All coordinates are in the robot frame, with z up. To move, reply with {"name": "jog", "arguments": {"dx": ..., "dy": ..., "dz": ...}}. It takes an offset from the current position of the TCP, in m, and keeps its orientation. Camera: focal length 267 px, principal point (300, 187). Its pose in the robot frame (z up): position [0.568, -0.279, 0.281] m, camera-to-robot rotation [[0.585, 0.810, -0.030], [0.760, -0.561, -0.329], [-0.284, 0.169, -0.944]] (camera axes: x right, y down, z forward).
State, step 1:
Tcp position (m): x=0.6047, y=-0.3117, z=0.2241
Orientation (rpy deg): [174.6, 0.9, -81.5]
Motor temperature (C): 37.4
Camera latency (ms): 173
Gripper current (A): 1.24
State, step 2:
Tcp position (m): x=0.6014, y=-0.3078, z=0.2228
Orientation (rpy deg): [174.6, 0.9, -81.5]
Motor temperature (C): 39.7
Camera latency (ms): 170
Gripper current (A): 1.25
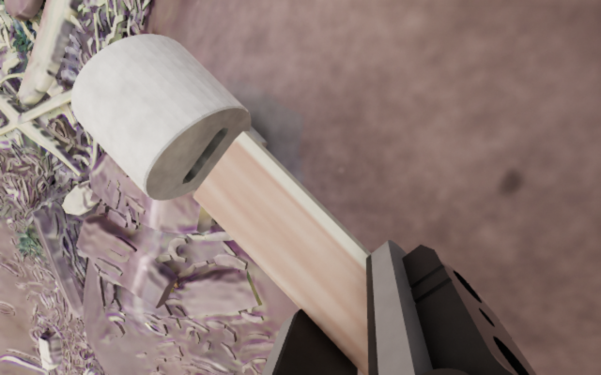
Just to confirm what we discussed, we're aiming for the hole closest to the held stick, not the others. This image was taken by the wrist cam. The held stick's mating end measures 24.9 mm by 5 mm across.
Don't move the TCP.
{"name": "jog", "arguments": {"dx": 0.0000, "dy": 0.0000, "dz": 0.0000}}
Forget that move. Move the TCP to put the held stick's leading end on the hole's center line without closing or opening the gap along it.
{"name": "jog", "arguments": {"dx": 0.0016, "dy": -0.0094, "dz": -0.0149}}
